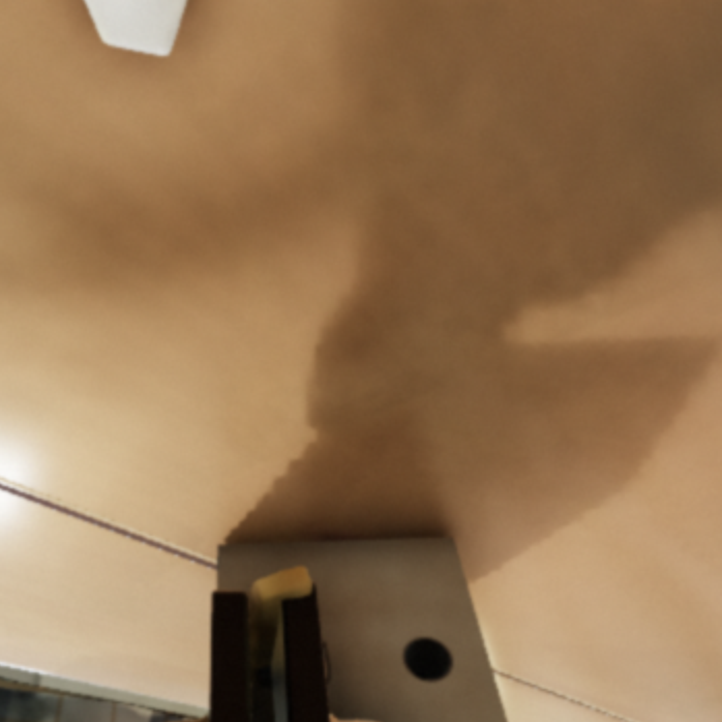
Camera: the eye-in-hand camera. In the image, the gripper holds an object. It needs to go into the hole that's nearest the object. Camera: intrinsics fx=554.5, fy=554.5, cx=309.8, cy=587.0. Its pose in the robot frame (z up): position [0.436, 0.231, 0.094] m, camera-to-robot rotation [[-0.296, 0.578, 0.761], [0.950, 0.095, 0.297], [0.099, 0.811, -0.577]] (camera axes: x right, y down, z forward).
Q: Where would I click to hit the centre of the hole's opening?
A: [291, 665]
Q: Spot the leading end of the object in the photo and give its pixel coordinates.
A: [269, 658]
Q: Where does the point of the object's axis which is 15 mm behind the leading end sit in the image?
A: [276, 618]
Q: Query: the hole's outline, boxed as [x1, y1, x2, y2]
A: [256, 644, 326, 686]
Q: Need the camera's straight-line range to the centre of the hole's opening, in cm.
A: 12.5 cm
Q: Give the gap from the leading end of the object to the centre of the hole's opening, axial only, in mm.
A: 1.7
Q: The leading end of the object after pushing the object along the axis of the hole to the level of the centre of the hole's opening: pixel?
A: [269, 662]
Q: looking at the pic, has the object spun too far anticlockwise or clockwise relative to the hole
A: anticlockwise
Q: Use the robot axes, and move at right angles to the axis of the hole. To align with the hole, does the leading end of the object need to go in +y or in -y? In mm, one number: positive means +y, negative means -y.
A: +4.7
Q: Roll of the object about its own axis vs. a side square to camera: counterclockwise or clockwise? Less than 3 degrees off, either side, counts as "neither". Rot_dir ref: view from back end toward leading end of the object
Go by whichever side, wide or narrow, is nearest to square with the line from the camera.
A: counterclockwise
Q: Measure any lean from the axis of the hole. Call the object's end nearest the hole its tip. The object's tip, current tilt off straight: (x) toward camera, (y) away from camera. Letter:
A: x
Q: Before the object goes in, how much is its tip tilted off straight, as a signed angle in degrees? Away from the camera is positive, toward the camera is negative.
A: -4°
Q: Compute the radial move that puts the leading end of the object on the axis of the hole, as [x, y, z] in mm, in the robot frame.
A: [-1.3, 4.7, 1.2]
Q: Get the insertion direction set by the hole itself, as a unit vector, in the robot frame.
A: [0.97, 0.26, 0.00]
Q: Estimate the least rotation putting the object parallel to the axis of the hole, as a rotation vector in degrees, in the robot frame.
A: [-1, 3, 7]
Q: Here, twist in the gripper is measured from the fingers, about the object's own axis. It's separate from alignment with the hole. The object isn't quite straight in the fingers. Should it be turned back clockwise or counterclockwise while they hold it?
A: It should be turned back clockwise, 16 degrees.
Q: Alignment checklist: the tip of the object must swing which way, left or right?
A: right
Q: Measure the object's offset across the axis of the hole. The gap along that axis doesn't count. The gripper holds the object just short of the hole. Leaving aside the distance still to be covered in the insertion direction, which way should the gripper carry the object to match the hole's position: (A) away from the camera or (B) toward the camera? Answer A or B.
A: B
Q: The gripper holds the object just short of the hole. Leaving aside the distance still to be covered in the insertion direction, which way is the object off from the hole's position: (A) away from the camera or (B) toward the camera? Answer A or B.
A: A
